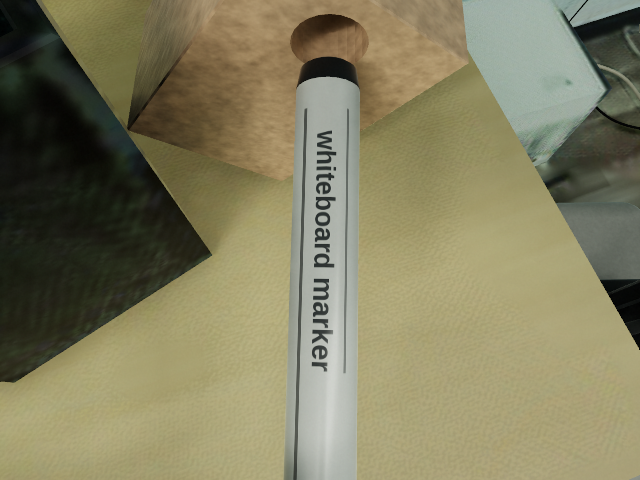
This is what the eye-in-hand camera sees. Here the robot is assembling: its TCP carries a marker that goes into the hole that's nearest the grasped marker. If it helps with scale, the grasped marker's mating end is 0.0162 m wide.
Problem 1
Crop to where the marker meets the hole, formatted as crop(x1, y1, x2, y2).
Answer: crop(190, 0, 560, 370)
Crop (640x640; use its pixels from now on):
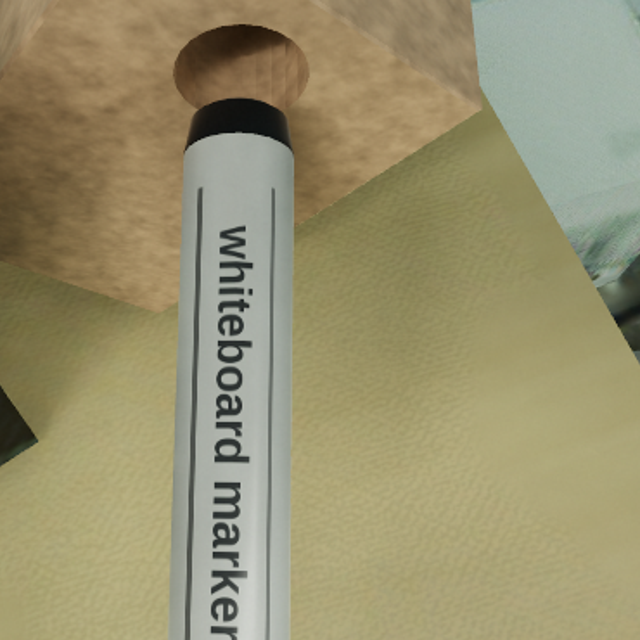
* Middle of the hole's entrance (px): [241, 76]
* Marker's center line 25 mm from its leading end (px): [236, 280]
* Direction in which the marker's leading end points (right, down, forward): [0.02, -0.98, 0.18]
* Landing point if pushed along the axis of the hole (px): [239, 67]
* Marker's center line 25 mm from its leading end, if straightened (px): [238, 269]
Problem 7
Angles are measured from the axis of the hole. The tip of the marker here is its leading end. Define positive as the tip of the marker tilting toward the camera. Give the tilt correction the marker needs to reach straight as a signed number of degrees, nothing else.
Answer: -9
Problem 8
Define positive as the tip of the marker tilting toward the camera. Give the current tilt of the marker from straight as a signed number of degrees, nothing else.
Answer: 9
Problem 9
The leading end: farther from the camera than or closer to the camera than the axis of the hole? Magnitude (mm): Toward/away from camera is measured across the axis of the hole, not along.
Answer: 1.8 mm closer
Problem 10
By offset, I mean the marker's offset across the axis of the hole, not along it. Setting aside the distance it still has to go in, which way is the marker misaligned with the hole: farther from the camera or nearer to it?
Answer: Nearer
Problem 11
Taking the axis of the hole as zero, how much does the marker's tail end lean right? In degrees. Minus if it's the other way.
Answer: -1
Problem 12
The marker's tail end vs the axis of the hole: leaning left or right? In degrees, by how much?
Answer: 1° left
